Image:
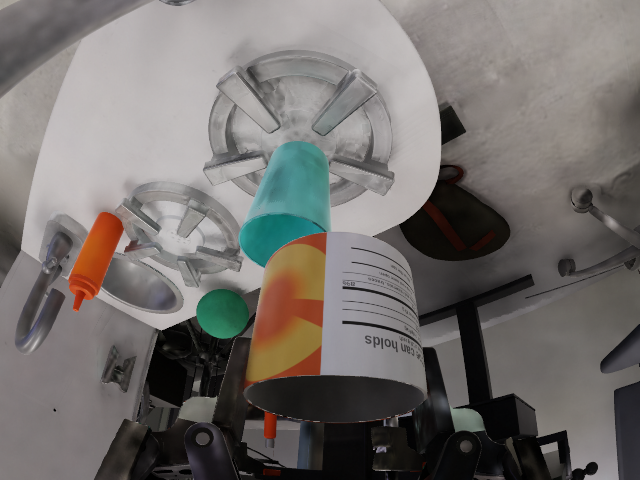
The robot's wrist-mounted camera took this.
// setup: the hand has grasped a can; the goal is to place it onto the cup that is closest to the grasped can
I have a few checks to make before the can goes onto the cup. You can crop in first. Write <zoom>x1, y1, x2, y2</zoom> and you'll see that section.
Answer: <zoom>240, 130, 590, 480</zoom>
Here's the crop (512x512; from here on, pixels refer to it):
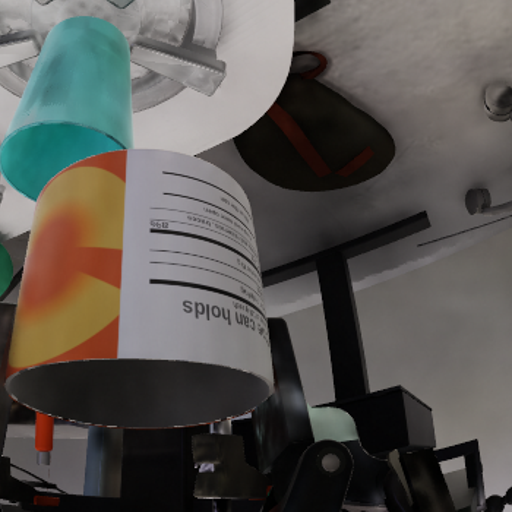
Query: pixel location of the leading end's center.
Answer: [142, 222]
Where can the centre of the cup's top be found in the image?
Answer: [66, 171]
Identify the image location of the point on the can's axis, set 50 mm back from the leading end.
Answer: [139, 383]
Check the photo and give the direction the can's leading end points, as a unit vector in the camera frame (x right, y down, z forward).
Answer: [0.05, -0.72, 0.69]
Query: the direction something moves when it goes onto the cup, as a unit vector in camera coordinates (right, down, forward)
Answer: [0.06, -0.77, 0.64]
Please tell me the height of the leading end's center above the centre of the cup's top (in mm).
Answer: 23.7 mm
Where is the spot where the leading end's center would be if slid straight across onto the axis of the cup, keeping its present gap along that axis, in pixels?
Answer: [56, 229]
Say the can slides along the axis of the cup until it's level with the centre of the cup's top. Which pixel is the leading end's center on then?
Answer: [144, 162]
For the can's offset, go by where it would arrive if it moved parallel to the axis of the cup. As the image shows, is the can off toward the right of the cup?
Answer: Yes
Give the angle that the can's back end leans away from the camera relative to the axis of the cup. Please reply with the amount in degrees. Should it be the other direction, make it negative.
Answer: -4
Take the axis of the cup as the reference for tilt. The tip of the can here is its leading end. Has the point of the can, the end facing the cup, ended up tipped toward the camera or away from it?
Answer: Away from it
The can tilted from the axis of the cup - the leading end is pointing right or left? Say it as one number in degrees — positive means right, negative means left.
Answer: 0
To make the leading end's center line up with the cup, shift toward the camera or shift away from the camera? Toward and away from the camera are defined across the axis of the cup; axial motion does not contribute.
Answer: Away
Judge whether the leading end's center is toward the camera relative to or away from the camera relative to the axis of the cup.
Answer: Toward
